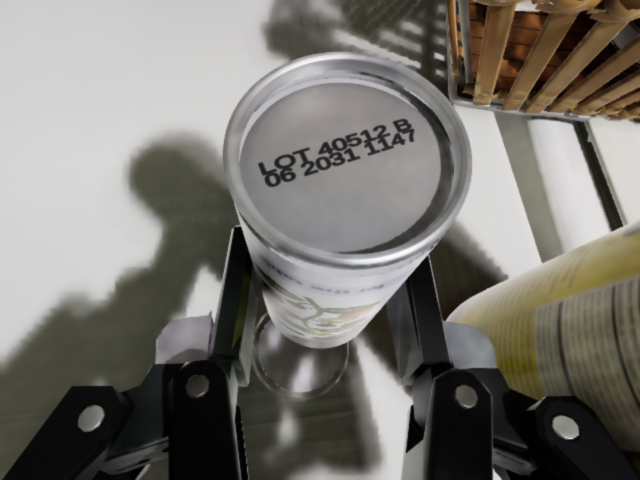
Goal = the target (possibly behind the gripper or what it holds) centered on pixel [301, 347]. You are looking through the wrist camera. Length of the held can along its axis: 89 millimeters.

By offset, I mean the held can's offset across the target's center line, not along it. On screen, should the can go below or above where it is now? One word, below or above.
below

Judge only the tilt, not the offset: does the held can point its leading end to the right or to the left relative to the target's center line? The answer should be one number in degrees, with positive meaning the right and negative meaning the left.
6.3

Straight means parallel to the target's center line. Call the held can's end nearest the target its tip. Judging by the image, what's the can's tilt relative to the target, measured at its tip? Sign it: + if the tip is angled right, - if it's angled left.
6.3°

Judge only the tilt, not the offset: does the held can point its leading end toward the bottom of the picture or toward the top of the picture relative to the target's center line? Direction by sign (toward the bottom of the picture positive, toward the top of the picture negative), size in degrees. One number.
0.9

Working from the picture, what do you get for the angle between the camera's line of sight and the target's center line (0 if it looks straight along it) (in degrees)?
9.2°

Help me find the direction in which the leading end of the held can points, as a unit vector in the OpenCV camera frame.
[-0.05, 0.37, 0.93]

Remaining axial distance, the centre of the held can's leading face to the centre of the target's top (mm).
Hard to tell from nearly end-on: probably 16 to 34 mm. A side view would help.

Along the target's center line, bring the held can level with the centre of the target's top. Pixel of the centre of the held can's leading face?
(311, 305)
